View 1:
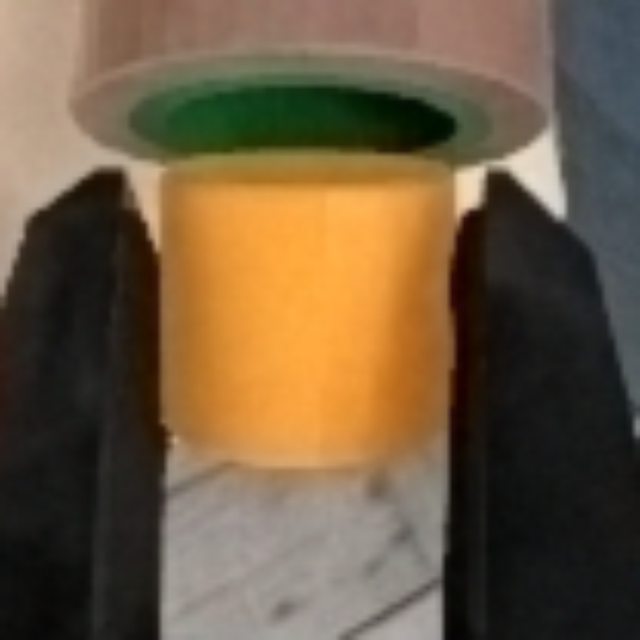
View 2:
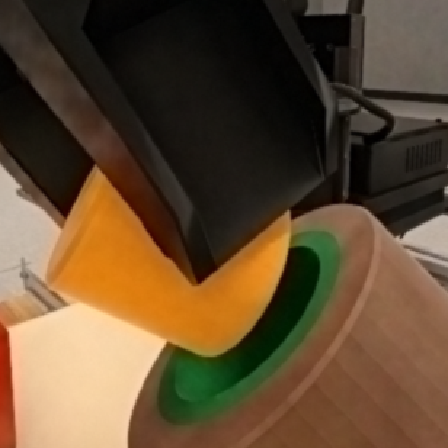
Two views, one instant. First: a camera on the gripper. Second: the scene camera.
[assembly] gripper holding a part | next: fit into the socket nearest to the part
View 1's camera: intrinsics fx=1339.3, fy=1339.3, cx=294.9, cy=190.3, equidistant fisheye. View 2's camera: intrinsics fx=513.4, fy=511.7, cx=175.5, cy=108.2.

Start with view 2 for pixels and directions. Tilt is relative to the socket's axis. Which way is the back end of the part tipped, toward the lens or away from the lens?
Toward the lens
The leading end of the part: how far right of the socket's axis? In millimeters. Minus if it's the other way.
+4.5
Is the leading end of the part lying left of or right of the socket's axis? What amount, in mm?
right, 4.5 mm
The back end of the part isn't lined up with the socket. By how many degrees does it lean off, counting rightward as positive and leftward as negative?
-20°
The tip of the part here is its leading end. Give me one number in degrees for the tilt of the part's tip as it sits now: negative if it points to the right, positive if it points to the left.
-20°
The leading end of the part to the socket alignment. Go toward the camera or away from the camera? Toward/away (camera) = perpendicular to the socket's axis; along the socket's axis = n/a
toward
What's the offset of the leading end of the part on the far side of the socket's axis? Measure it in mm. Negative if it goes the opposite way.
+1.7
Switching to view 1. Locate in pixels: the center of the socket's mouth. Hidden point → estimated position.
(310, 128)
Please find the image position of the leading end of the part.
(307, 164)
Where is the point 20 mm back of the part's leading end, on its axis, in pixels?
(307, 375)
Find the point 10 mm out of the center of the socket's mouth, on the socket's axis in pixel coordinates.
(308, 230)
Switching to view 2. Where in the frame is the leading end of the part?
(239, 268)
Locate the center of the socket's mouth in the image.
(243, 318)
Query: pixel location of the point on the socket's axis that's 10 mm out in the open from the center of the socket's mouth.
(195, 267)
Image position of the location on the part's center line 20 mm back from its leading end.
(118, 210)
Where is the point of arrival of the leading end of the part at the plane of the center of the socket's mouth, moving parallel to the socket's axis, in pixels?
(262, 292)
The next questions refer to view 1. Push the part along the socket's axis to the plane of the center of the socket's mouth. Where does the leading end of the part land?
(307, 114)
